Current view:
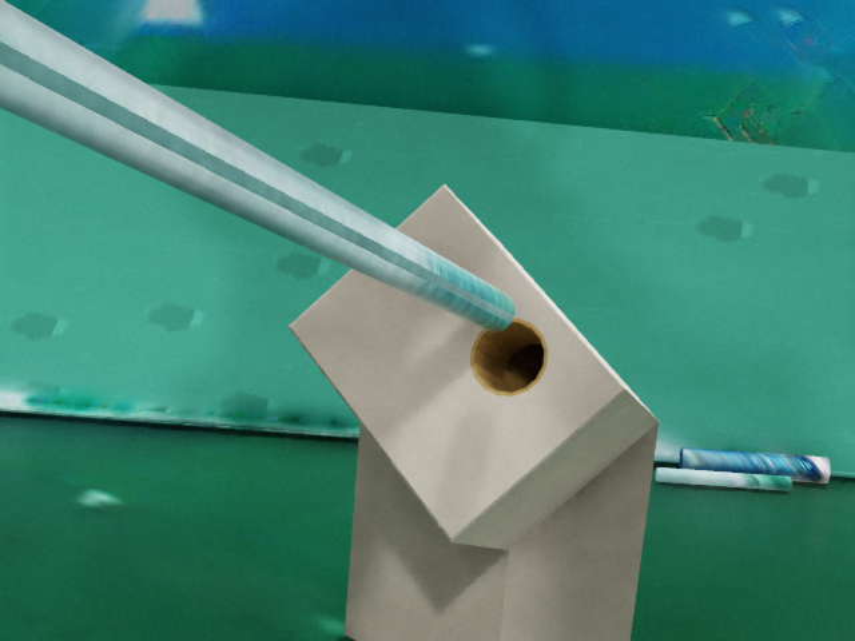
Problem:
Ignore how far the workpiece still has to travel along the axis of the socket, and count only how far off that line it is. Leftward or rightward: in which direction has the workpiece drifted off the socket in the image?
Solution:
Leftward
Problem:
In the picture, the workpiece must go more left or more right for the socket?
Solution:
More right
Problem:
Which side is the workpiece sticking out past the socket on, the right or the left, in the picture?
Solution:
left
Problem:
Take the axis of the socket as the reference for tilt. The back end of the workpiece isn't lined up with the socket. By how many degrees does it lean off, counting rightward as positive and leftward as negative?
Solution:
-2°
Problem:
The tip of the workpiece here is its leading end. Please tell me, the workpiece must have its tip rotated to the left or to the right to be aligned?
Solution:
To the left.
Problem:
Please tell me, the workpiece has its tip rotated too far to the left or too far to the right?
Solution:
Too far to the right.
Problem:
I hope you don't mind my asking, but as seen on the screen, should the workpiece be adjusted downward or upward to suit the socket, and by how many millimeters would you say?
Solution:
Downward, 7.6 mm
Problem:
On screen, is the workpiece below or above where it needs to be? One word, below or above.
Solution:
above
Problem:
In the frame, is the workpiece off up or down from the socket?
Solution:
up
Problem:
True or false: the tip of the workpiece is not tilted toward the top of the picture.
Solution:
False
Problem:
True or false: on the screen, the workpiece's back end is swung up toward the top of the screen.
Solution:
False
